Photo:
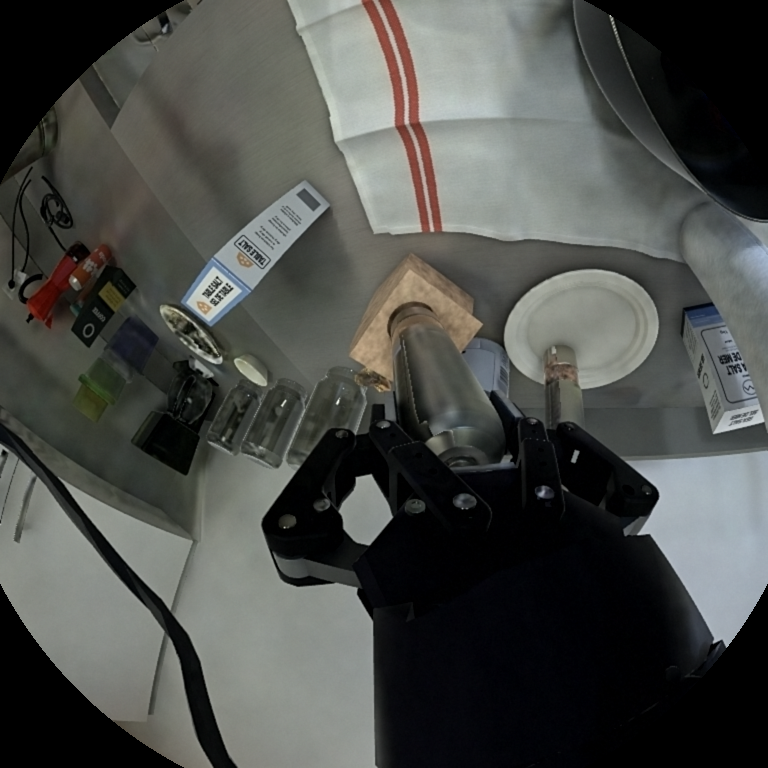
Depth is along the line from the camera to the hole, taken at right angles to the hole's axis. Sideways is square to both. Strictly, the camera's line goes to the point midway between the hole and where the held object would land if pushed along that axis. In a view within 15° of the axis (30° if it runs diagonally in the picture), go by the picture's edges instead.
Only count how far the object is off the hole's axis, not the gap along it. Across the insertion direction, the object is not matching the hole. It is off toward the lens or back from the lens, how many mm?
Back from the lens, 4 mm.

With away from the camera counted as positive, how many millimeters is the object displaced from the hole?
4 mm

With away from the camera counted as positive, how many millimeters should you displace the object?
-4 mm

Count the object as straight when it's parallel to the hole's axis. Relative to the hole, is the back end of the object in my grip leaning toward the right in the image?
No

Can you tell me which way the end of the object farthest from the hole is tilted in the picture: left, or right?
Left
